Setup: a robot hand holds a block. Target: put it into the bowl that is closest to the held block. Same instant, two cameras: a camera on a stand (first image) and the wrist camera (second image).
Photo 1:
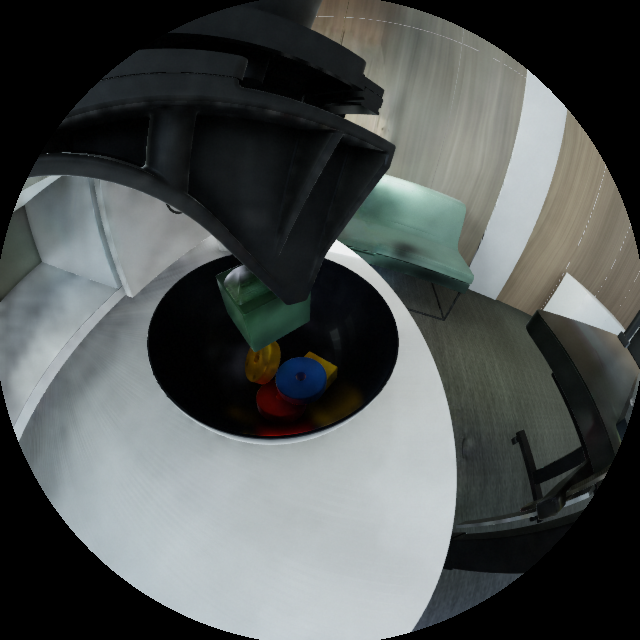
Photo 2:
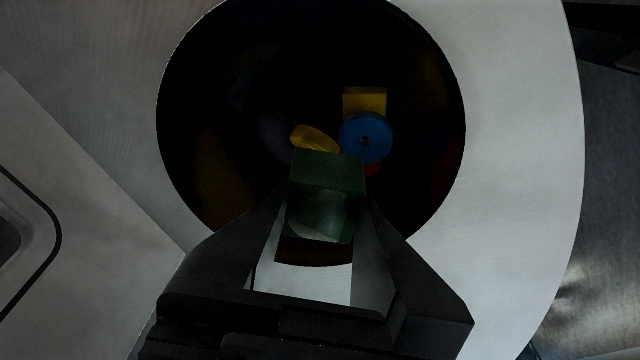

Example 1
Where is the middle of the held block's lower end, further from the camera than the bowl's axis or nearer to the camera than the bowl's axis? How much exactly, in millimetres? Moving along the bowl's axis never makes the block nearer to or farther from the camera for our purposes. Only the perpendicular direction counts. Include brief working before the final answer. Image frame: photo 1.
Photo 1: leading end at (267, 316), bowl at (272, 306)
Photo 2: leading end at (323, 178), bowl at (308, 157)
Let g be the gap along the axis, d the offset away from photo 1's camera, and s the offset to the right in photo 1
s ≈ -3.4 mm
In photo 1 it looks -6.1 mm out along the axis: 0.76 g + 0.65 d + 0.01 s = -6.1
In photo 2 it looks 10.2 mm across the axis (right is positive): -0.86 d + 0.51 s = 10.2
Solving: g = 3.9 mm, d = -13.9 mm
Final answer: nearer, 13.9 mm
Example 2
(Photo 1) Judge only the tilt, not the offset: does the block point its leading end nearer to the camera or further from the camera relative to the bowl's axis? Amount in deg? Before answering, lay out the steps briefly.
If it were straight, the block would be seen about 47° from end-on
It's seen about 43° from end-on
Its back end leans 47 - 43 = 4° nearer to the camera, so its leading end points further from the camera
Final answer: further, 4°
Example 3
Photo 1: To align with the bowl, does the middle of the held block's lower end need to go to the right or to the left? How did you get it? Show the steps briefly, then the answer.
Leading end at (267, 316), bowl at (272, 306)
Gap along the axis ≈ 3.7 mm
Pushed straight in, it lands at (267, 321)
Its miss has a component of 5.3 px to the left
Scale that way ≈ 1.56 px/mm
Offset = 5.3 / 1.56 = 3.4 mm
Final answer: right
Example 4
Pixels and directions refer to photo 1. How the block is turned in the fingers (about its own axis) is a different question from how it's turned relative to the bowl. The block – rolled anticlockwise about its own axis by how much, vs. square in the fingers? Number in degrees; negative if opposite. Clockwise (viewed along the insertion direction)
1
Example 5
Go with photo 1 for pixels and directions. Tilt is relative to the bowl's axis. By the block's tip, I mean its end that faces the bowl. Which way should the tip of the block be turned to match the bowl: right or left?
Left
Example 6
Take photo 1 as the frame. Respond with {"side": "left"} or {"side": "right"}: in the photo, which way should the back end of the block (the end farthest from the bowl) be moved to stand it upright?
{"side": "right"}
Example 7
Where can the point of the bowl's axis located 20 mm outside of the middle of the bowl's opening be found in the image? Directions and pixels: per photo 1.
(272, 281)
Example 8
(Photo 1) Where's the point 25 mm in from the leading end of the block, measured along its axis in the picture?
(261, 285)
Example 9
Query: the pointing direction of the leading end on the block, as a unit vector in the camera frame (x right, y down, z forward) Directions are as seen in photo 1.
[-0.05, 0.66, 0.75]
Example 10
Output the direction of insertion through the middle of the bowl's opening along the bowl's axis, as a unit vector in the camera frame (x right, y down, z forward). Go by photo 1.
[-0.14, 0.72, 0.68]
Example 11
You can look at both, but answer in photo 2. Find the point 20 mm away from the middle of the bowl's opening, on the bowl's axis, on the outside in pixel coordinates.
(305, 174)
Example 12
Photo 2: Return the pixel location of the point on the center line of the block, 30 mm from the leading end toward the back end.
(321, 215)
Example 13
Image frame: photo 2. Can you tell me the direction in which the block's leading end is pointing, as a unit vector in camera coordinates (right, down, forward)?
[0.04, -0.61, 0.79]
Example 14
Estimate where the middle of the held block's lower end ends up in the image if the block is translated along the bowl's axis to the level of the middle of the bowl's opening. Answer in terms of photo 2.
(323, 175)
